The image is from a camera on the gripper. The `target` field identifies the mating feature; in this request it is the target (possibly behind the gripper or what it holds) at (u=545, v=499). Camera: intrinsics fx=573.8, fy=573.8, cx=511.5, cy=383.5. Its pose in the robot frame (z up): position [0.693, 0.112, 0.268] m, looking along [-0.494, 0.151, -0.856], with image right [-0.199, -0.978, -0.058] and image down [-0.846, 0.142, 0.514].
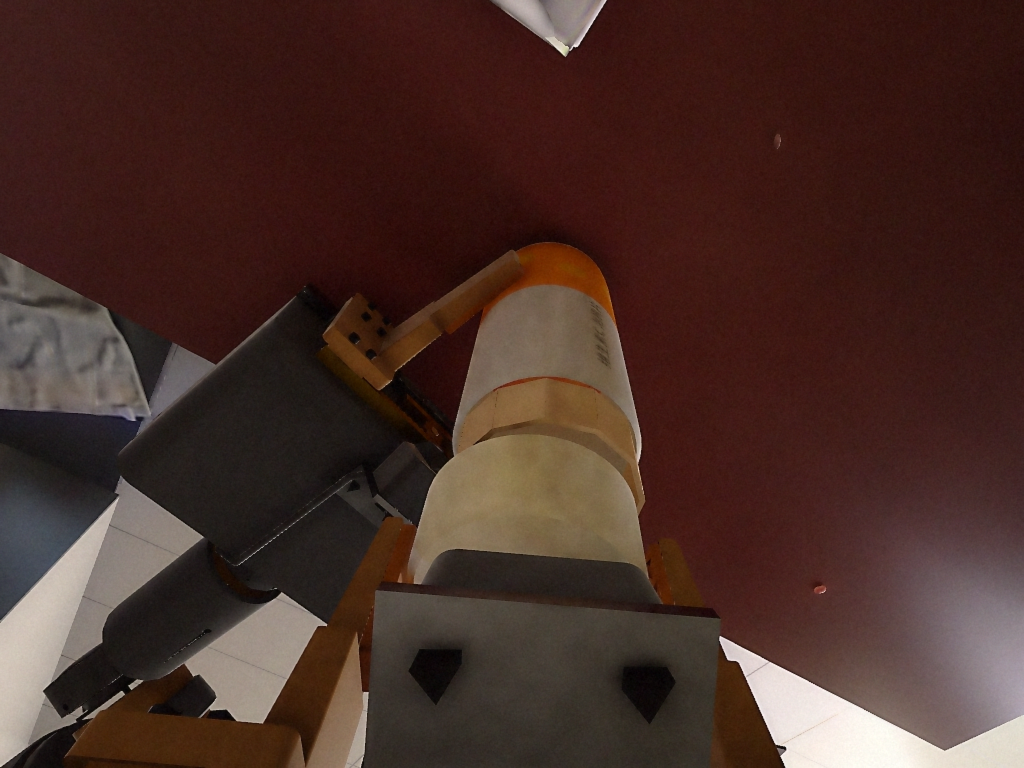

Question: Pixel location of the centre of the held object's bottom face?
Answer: (529, 520)
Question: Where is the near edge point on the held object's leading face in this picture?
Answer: (531, 433)
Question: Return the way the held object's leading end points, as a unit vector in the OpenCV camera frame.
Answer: [0.06, -0.50, 0.86]
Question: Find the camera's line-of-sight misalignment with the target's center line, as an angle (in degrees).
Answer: 42.3
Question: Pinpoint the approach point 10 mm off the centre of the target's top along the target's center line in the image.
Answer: (544, 529)
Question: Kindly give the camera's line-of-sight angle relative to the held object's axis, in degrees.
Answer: 43.7
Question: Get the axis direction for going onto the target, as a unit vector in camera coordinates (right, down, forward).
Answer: [0.06, -0.51, 0.86]
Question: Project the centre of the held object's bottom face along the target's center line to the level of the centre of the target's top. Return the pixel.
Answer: (530, 512)
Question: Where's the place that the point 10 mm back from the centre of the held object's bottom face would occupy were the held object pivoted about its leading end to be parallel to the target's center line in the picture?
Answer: (528, 551)
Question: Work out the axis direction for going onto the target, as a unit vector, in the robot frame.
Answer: [0.00, 0.00, -1.00]
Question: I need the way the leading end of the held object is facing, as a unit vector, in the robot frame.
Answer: [-0.01, 0.00, -1.00]
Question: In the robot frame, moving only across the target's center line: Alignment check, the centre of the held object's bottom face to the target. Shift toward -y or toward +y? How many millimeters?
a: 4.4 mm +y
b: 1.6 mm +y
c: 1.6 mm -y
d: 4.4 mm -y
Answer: d
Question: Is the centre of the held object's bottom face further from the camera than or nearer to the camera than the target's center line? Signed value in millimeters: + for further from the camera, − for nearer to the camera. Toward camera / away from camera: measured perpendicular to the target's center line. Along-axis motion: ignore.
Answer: 4.6
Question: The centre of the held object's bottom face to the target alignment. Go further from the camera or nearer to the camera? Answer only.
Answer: nearer
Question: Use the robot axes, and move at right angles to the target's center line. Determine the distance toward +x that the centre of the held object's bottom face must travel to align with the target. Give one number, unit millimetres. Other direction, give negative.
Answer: 3.8
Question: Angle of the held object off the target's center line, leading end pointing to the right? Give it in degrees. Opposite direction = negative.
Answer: 0.4
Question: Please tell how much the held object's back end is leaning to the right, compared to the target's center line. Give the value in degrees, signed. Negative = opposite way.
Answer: -0.4
